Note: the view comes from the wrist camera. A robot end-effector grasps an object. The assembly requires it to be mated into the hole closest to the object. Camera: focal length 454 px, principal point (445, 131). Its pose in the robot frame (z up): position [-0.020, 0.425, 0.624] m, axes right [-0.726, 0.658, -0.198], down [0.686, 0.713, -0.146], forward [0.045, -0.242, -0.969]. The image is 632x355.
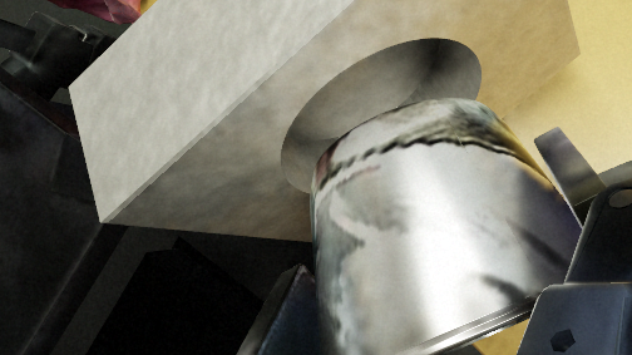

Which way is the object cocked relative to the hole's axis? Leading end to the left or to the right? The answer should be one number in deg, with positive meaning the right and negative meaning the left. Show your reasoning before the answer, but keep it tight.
Leading end at (406, 150)
50 mm back along its center line: (469, 315)
If it were straight, that would be at (502, 296)
The difference has a component of 38.5 px to the left
At about 3.94 px/mm, that's 38.5 / 3.94 = 9.8 mm
Its rear end leans asin(9.8 / 50) = 11° that way, so its leading end points to the right
=> 11
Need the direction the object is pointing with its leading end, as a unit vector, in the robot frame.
[-0.29, -0.93, -0.21]
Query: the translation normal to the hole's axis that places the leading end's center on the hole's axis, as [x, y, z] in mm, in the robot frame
[0.0, 0.1, -0.2]
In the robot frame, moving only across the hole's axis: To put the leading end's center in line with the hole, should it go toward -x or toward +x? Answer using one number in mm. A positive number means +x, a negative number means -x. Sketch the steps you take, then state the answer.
Move to the right ≈ 0.0 mm, along [-0.98, 0.13, -0.18]
Move further from the camera ≈ 0.2 mm, along [0.20, 0.20, -0.96]
x: 0.0 × -0.98 + 0.2 × 0.2 = 0.0 mm
=> 0.0
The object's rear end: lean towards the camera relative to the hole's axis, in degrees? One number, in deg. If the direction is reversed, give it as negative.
-2
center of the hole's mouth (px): (390, 126)
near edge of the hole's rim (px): (350, 65)
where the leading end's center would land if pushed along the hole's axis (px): (390, 125)
